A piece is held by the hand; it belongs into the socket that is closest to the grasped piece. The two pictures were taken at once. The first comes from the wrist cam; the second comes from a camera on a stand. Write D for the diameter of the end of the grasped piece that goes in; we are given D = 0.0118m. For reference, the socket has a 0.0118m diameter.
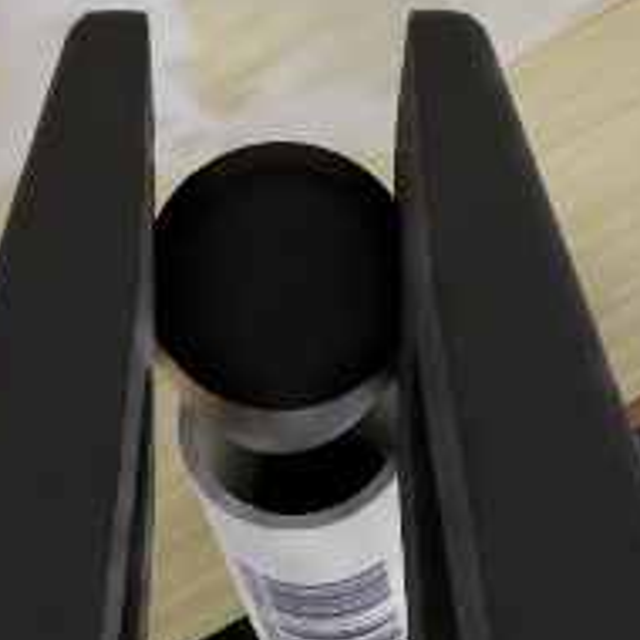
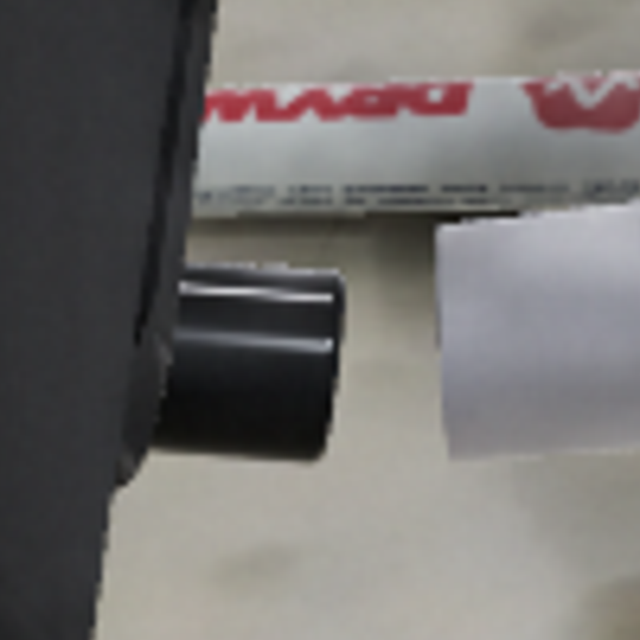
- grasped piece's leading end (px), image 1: x=281, y=350
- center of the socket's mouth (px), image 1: x=297, y=414
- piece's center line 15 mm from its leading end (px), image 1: x=281, y=304
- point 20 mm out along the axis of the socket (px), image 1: x=259, y=286
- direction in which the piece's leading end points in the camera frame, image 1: [-0.11, 0.24, 0.96]
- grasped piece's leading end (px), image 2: x=333, y=369
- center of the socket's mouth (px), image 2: x=445, y=345
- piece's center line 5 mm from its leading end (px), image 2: x=250, y=363
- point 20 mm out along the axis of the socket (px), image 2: x=109, y=378
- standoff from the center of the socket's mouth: 6.5 mm
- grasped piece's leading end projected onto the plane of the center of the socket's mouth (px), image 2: x=446, y=358
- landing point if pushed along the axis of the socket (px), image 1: x=293, y=389

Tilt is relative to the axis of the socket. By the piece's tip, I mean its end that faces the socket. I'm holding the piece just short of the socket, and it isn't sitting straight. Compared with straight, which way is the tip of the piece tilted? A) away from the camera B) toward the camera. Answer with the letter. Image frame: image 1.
A

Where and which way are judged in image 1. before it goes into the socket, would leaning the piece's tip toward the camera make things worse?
no

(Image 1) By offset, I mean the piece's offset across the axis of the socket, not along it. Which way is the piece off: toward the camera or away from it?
Away from the camera, 1.5 mm.

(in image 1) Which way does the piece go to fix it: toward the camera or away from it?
Toward the camera, 1.5 mm.

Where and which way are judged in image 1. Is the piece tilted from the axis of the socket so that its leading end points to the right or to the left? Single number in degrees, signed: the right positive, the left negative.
-2

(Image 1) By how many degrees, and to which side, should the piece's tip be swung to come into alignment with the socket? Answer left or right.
2 degrees, right

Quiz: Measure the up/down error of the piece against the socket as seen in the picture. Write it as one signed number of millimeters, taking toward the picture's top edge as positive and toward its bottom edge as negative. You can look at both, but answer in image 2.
-0.8 mm

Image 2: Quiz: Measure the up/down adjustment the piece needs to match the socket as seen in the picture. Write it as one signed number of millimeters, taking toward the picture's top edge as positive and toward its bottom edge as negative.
+0.8 mm

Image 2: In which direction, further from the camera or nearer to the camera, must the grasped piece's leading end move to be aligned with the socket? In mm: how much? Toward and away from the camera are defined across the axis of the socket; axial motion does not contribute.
1.3 mm nearer

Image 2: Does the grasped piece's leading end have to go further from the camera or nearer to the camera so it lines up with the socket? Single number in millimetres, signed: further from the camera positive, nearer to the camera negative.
-1.3
